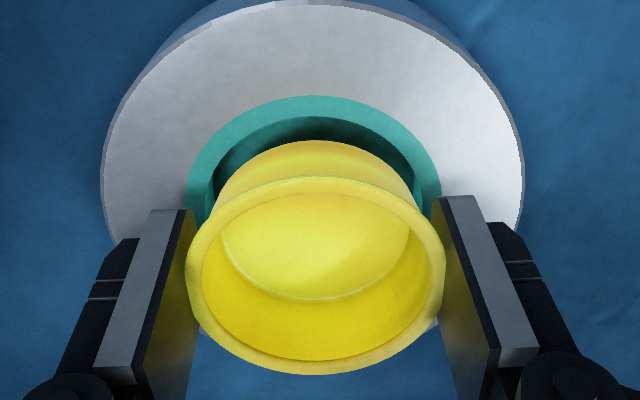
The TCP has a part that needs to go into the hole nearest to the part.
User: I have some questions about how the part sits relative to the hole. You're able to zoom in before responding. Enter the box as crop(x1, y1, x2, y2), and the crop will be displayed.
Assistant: crop(160, 40, 520, 400)
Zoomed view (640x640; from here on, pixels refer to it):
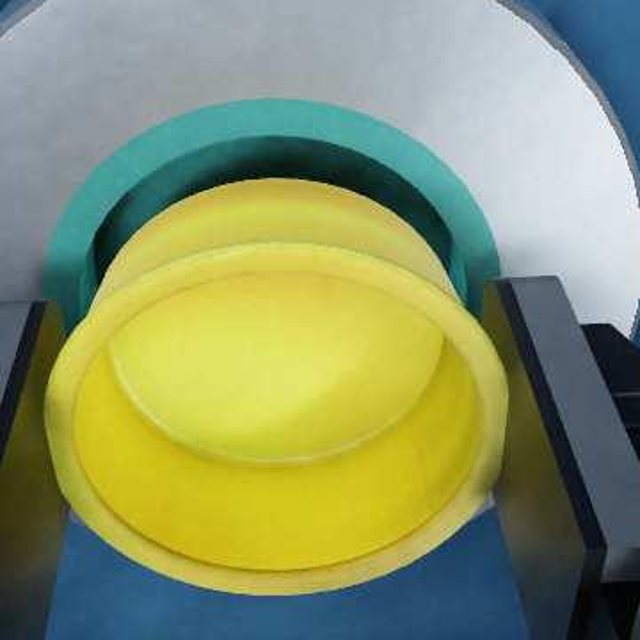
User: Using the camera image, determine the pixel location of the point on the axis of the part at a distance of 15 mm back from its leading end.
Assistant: (278, 420)
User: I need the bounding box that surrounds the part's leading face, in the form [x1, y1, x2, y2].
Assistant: [96, 173, 454, 462]
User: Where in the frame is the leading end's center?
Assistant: (275, 332)
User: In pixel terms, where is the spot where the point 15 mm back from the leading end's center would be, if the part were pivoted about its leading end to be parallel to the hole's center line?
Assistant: (277, 415)
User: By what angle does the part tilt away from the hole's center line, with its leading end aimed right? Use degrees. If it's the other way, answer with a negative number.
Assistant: 0
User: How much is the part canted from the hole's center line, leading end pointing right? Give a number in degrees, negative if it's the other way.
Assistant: 0
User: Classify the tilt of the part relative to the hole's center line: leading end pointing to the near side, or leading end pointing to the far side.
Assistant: near side
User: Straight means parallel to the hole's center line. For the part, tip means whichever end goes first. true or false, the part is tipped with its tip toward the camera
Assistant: true
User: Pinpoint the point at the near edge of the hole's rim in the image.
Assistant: (271, 135)
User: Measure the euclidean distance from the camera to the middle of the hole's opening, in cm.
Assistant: 11.9 cm
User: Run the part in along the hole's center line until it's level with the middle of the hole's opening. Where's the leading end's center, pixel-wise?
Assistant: (275, 313)
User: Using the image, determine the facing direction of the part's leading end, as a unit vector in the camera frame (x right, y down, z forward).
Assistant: [-0.02, -0.56, 0.83]
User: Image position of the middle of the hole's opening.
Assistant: (273, 314)
